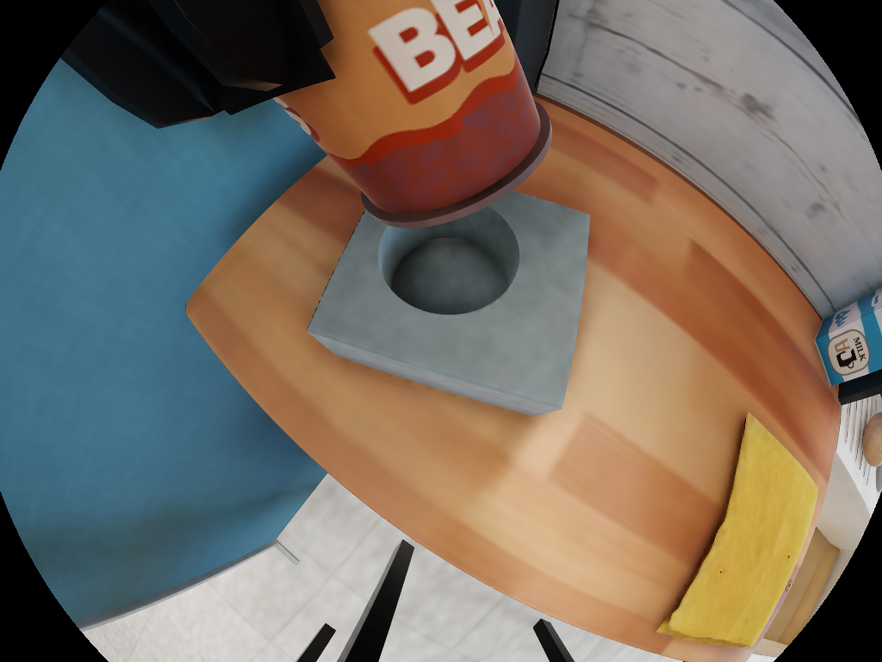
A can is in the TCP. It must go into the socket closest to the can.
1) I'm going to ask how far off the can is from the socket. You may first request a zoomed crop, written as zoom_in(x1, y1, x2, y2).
zoom_in(130, 0, 670, 540)
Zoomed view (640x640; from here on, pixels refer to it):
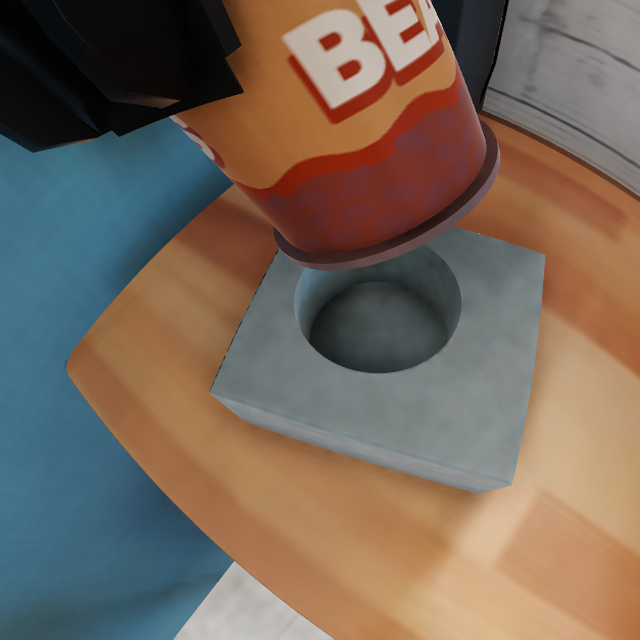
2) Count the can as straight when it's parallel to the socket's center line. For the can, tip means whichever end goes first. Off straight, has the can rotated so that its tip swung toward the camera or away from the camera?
Toward the camera
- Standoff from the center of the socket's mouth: 4.02 cm
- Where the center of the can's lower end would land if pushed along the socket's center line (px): (378, 293)
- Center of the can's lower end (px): (379, 178)
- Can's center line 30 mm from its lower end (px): (293, 43)
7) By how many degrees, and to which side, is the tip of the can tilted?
25° to the right
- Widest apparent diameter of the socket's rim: 167 px
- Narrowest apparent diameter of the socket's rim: 140 px
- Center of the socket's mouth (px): (377, 294)
